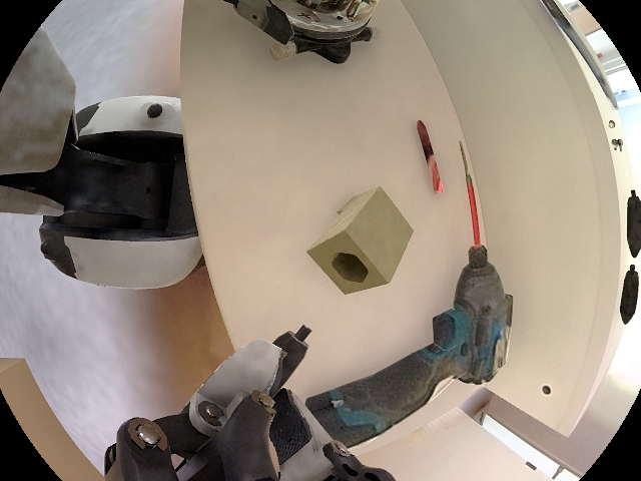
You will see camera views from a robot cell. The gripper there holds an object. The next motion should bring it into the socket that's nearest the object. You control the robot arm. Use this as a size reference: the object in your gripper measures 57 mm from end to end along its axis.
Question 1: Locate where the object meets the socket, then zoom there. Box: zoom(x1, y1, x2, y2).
zoom(250, 210, 420, 380)
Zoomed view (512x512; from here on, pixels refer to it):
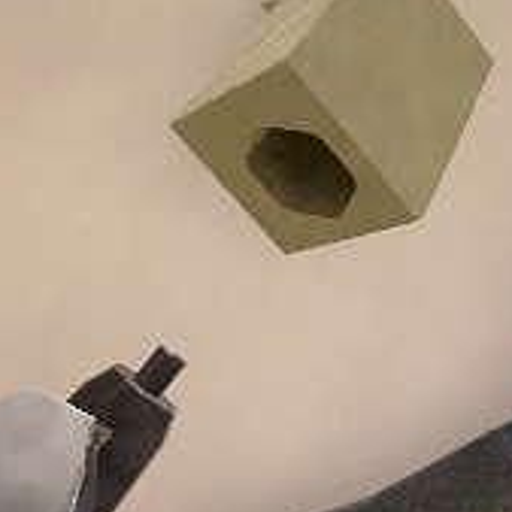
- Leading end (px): (173,354)
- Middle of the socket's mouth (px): (299,174)
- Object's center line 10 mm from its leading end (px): (134,402)
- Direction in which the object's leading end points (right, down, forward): [0.61, -0.77, 0.18]
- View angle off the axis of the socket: 52 degrees
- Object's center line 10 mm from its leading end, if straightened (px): (137,403)
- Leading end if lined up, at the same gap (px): (187,332)
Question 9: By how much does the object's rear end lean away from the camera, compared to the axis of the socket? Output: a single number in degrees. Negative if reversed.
28
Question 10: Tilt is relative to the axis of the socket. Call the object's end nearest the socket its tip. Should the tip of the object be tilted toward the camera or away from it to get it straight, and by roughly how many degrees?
Away from the camera, 28°
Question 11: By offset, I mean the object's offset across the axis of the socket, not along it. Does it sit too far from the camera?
Yes.
